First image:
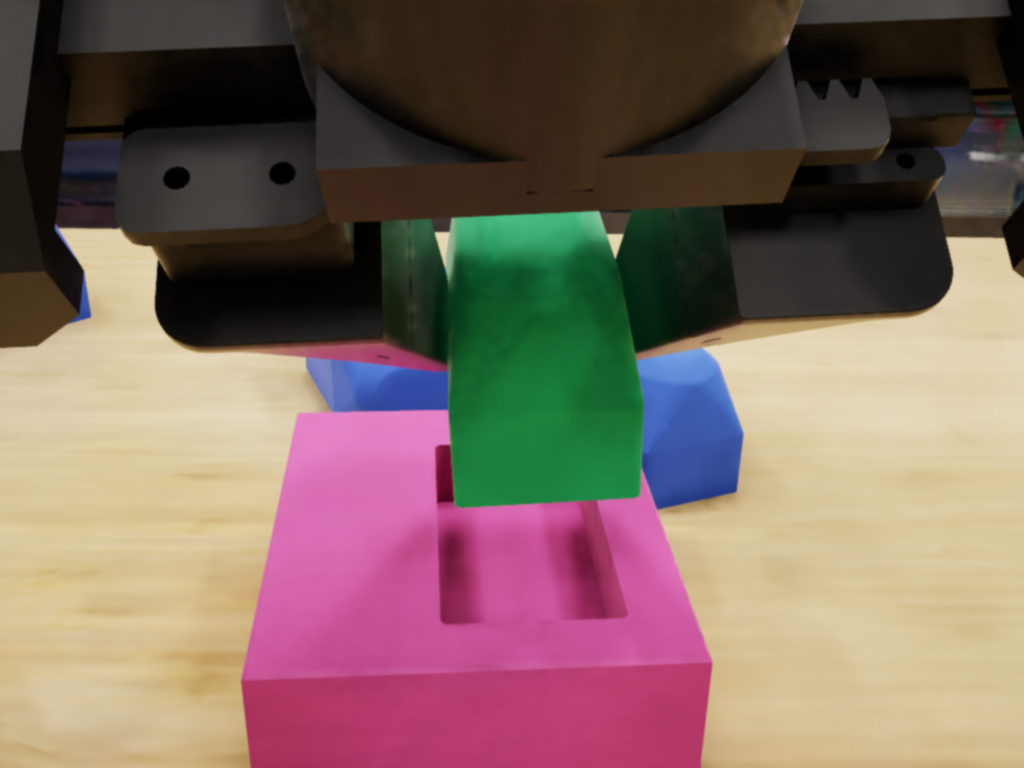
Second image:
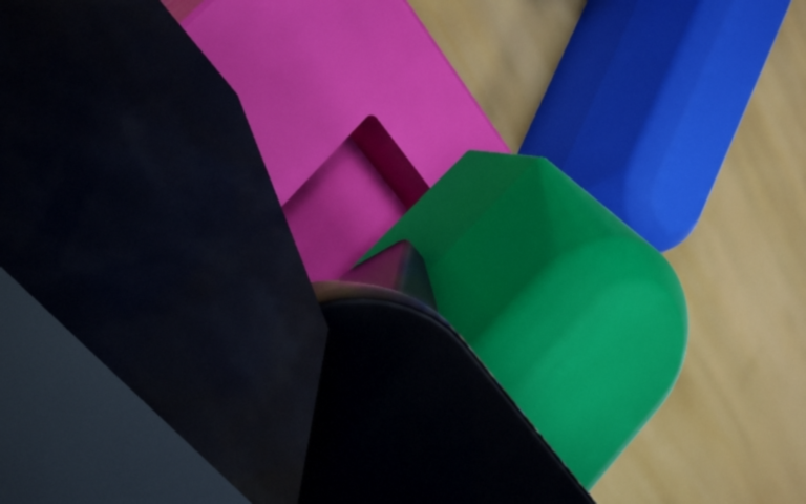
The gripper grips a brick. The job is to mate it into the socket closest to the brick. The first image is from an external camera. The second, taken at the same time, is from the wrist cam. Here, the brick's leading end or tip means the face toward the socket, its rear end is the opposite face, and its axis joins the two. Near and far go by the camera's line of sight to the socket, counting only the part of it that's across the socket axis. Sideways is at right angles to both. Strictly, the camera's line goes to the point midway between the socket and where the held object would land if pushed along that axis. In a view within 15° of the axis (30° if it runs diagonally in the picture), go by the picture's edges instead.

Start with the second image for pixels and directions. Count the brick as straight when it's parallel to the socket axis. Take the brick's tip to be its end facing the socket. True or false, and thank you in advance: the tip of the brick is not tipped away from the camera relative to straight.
False

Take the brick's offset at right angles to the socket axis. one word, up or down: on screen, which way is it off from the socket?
down

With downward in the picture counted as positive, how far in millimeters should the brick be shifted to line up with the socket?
-3 mm

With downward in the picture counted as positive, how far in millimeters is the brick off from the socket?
+3 mm

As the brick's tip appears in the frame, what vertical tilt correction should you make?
Tip tilted down
